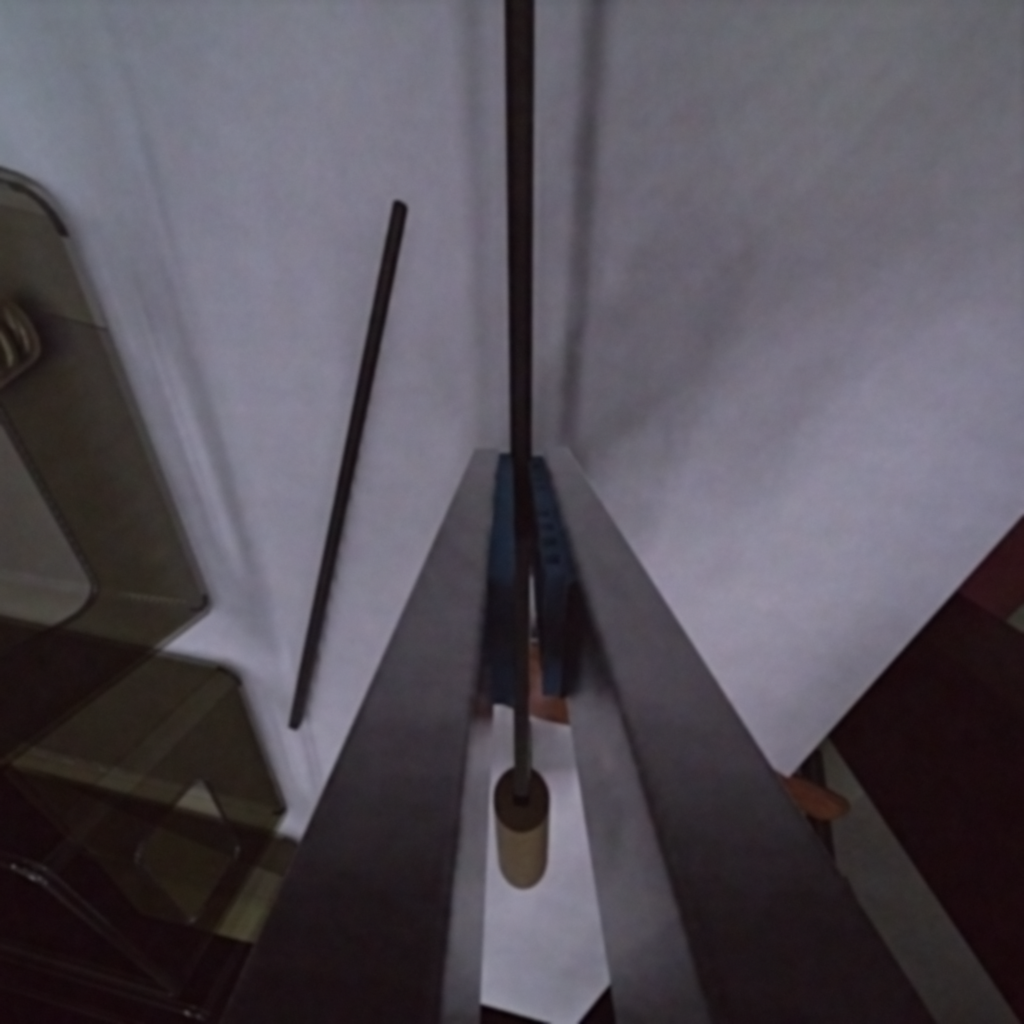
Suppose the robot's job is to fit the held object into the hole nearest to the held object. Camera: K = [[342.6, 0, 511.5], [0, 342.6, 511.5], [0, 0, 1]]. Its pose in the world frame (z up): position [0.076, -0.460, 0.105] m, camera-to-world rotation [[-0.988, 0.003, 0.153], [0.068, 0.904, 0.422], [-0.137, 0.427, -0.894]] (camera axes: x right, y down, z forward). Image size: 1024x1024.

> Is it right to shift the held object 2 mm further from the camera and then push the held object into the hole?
No. That move goes the wrong way. Turn the held object 2° anticlockwise, as seen from its tail end. Move the held object 2 mm nearer to the camera. Then guide it straight in.
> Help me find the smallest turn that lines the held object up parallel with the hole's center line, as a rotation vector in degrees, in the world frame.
[1, 0, 1]
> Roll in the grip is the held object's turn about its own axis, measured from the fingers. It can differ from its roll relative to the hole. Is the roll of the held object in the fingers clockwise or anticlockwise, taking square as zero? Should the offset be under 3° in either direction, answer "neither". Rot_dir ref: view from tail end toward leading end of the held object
clockwise
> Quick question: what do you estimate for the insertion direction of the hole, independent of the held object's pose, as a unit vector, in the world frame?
[0.04, 1.00, 0.00]
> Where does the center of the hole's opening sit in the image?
(521, 796)
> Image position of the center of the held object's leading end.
(522, 787)
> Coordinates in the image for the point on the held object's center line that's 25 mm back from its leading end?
(521, 750)
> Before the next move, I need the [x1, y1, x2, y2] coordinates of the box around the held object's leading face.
[514, 778, 529, 797]
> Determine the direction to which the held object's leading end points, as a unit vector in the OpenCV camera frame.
[0.01, 0.90, 0.44]
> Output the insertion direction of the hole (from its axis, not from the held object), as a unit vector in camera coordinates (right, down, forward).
[0.02, 0.90, 0.43]
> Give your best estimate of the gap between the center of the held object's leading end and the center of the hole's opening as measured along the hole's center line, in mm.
2
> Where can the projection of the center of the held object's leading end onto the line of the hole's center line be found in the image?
(521, 794)
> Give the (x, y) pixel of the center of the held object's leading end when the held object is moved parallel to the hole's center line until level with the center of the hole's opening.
(522, 790)
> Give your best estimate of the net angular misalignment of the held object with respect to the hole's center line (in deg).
1
